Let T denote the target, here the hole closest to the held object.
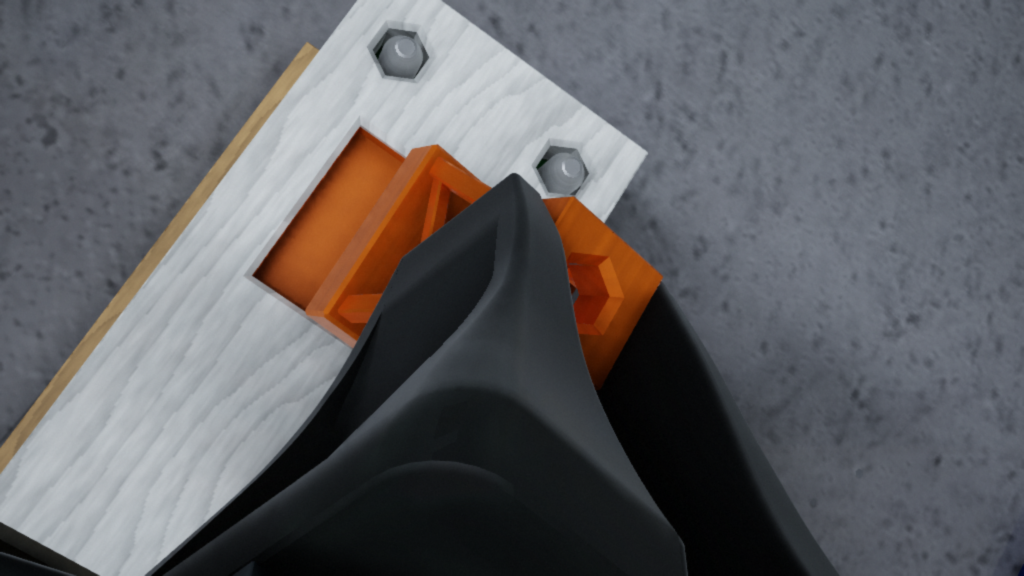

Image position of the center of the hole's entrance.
(387,252)
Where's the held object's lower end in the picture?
(433,285)
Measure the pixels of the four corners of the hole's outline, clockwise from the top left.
(360,119), (517,230), (414,387), (247,275)
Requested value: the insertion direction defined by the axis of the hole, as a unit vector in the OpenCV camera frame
[-0.26, 0.14, 0.96]
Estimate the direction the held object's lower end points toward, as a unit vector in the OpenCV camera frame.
[-0.51, -0.03, 0.86]
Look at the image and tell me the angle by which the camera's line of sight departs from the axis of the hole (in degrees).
13 deg
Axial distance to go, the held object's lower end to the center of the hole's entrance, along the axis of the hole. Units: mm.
Hard to tell when looking along the axis: about 3 to 23 mm. A look from the side would settle it.
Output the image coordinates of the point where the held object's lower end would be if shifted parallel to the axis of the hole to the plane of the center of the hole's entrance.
(416,298)
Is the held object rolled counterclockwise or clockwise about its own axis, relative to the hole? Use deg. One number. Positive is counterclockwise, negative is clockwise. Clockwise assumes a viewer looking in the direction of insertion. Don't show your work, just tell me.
+1
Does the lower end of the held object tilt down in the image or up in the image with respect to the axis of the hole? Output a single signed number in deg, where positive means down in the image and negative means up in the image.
-9
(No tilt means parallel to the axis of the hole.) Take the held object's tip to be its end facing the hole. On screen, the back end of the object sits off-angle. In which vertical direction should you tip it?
Up
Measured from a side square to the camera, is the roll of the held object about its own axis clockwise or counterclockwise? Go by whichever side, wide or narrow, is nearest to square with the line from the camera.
Clockwise
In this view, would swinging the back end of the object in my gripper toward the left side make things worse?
No
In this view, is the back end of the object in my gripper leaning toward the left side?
No
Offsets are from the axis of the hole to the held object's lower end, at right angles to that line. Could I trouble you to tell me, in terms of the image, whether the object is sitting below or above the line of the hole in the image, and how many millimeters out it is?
Below, 7.4 mm
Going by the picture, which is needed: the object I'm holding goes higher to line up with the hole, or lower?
higher
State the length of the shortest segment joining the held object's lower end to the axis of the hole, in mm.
8.9 mm
